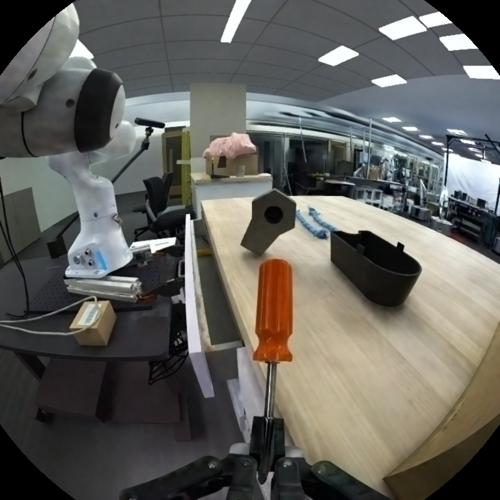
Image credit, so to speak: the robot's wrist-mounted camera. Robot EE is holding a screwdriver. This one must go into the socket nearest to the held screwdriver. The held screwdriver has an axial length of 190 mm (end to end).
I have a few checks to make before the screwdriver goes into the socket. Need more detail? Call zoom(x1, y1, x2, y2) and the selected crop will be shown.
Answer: zoom(130, 140, 390, 400)
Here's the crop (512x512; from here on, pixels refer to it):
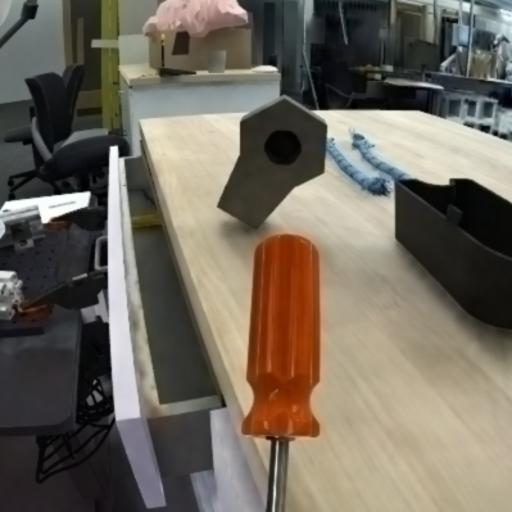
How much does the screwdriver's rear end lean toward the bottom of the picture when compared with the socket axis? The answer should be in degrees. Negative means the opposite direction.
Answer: 32
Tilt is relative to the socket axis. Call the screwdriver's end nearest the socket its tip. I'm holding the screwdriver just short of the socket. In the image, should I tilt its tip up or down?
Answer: Down
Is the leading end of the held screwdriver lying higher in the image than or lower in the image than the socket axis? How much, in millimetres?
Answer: higher, 4 mm
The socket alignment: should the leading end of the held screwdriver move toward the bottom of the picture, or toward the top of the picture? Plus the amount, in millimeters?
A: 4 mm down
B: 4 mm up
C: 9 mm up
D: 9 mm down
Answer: A
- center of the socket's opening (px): (282, 147)
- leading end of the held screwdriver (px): (286, 246)
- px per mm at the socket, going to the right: 1.1
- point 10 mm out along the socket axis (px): (282, 150)
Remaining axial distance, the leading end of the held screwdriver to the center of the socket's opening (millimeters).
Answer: Unclear from nearly end-on: about 169 to 207 mm. A look from the side would settle it.
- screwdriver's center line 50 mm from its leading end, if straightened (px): (286, 312)
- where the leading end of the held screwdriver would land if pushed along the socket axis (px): (285, 143)
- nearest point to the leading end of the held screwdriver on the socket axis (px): (281, 252)
